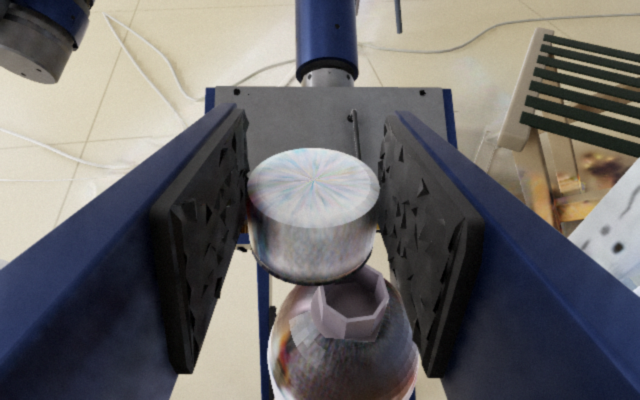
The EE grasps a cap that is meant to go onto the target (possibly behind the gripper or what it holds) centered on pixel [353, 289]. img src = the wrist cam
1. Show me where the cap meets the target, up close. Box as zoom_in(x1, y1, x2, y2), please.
zoom_in(140, 30, 510, 400)
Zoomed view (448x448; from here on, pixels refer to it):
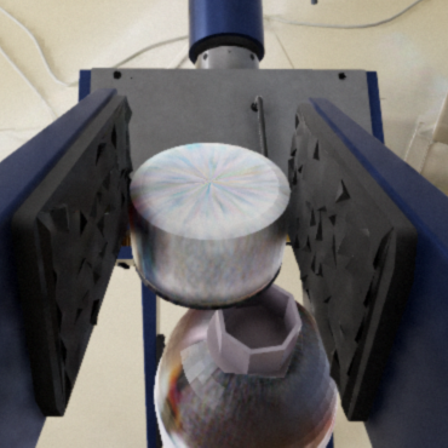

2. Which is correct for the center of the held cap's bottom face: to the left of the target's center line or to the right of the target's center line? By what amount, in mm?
14 mm left

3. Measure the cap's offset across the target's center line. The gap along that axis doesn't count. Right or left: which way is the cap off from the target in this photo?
It's off to the left.

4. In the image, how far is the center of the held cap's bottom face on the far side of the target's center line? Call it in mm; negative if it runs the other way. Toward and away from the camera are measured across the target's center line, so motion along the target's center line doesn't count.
-13

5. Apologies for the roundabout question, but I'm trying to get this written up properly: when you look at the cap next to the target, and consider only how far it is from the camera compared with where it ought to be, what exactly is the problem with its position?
It's too close to the camera

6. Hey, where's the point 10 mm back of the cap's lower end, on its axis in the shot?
(208, 214)

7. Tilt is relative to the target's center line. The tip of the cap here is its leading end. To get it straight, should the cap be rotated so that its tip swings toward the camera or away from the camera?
Away from the camera

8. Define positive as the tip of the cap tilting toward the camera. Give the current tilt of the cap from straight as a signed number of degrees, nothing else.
8

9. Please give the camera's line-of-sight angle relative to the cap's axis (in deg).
45

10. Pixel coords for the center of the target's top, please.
(258, 313)

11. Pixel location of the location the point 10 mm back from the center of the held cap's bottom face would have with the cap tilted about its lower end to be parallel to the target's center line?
(208, 219)

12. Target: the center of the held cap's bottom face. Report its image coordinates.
(208, 250)

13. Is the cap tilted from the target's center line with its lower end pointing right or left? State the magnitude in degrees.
1 deg right

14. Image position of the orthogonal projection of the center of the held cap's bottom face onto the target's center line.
(277, 214)

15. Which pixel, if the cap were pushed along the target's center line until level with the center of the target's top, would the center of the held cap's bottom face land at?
(206, 345)

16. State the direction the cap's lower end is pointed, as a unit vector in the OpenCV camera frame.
[-0.03, 0.77, 0.63]

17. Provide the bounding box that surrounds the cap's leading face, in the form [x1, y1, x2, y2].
[133, 203, 282, 310]
